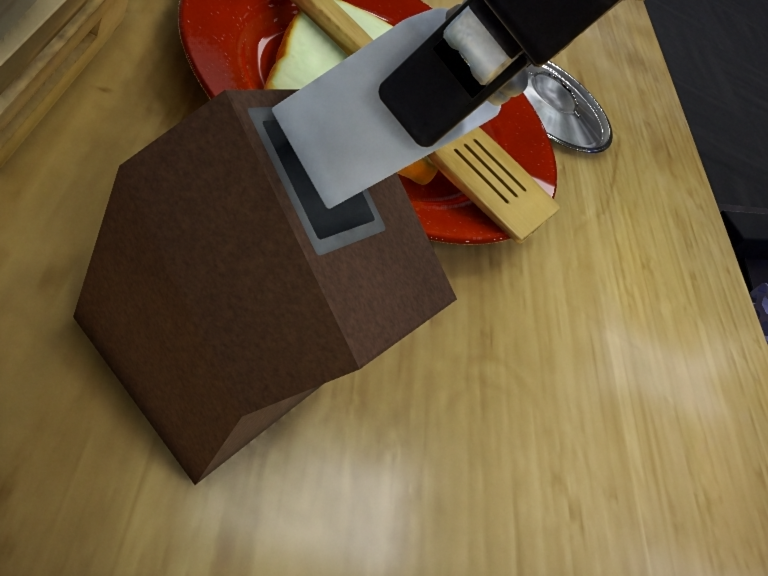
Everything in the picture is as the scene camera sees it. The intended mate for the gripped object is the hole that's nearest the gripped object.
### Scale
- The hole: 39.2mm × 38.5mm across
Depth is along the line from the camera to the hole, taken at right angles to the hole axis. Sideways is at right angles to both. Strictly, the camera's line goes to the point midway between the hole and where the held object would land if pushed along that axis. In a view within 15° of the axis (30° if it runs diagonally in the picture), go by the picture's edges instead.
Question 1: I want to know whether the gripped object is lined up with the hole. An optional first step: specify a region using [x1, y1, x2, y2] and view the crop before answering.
[130, 20, 430, 320]
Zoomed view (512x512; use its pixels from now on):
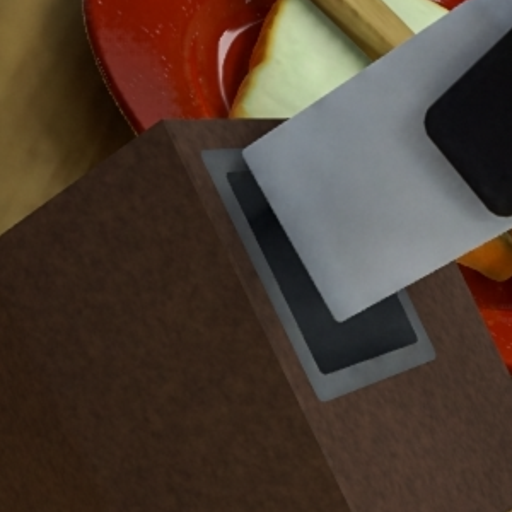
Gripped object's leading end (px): x=329, y=221
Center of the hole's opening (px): x=328, y=263
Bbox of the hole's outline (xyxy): [223, 164, 419, 376]
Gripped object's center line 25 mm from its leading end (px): x=434, y=157
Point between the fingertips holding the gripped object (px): x=503, y=152
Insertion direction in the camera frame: [-0.79, 0.36, 0.49]
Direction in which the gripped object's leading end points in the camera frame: [-0.79, 0.37, 0.48]
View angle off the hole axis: 60°
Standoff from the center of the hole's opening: 0.0020 m
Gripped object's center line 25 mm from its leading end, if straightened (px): x=434, y=158
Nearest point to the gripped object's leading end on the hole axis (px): x=336, y=258
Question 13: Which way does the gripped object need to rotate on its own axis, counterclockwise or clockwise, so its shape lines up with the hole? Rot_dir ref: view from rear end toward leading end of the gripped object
Clockwise
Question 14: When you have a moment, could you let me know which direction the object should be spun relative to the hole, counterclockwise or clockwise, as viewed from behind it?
Clockwise
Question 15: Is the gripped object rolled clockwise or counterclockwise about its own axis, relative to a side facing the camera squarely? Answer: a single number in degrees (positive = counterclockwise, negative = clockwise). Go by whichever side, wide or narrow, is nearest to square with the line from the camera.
-4
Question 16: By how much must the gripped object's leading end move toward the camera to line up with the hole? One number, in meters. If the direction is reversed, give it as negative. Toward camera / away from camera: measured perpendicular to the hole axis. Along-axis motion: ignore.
0.0047
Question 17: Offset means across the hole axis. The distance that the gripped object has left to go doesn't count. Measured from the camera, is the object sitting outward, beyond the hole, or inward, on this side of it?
Outward
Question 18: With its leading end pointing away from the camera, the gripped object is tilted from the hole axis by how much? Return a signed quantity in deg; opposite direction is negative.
-1
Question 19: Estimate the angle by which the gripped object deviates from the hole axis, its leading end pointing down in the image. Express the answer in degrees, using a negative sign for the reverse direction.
0
